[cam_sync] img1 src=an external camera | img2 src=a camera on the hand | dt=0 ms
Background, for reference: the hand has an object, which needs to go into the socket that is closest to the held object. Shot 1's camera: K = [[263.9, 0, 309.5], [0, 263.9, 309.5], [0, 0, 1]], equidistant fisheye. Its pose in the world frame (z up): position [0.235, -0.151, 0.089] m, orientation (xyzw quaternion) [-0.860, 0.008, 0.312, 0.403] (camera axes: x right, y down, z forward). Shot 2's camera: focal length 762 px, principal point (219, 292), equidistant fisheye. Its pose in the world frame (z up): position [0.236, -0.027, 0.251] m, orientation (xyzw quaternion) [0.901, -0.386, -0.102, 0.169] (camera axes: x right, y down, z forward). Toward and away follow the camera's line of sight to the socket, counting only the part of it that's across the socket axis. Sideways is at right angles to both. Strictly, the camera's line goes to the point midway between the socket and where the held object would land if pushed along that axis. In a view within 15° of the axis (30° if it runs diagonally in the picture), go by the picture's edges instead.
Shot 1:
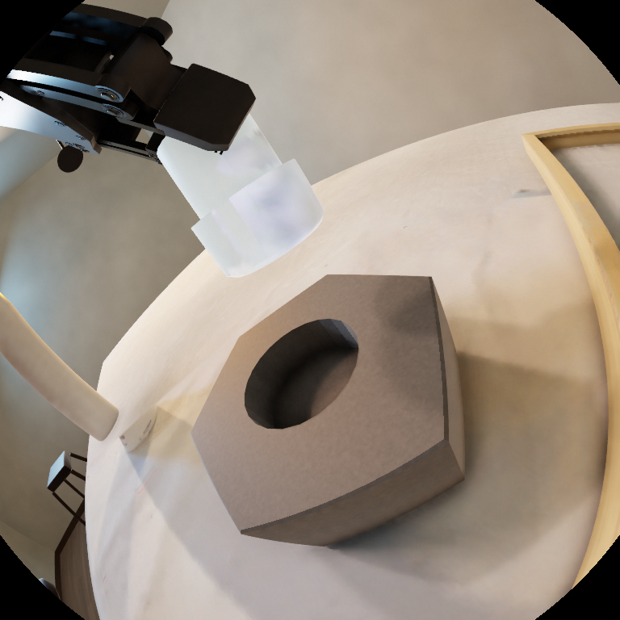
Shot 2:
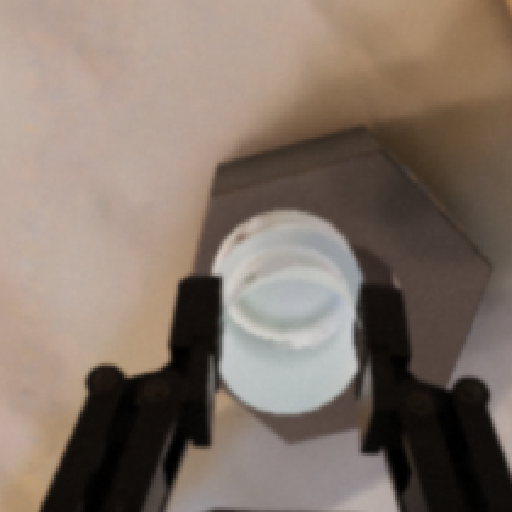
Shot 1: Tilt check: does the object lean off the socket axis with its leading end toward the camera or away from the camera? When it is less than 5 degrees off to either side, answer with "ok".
ok
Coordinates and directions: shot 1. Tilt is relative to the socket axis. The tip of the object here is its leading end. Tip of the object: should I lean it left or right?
Right.
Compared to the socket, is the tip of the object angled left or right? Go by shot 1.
Left.
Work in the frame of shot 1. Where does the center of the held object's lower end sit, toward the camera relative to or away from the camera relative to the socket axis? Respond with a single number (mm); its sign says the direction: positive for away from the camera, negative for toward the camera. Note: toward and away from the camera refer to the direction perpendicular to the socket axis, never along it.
+17
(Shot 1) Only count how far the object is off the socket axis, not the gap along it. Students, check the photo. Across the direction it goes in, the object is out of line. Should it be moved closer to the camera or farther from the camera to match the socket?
Closer
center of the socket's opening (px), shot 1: (295, 368)
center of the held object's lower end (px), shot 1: (275, 244)
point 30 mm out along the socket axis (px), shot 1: (229, 300)
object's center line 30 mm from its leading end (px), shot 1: (223, 167)
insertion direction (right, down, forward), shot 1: [0.54, 0.69, 0.48]
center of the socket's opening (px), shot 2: (332, 309)
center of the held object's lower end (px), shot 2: (284, 280)
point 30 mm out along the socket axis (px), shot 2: (342, 354)
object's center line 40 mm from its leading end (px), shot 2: (287, 341)
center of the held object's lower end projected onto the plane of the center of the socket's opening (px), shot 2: (281, 242)
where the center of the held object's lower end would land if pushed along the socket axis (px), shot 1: (323, 308)
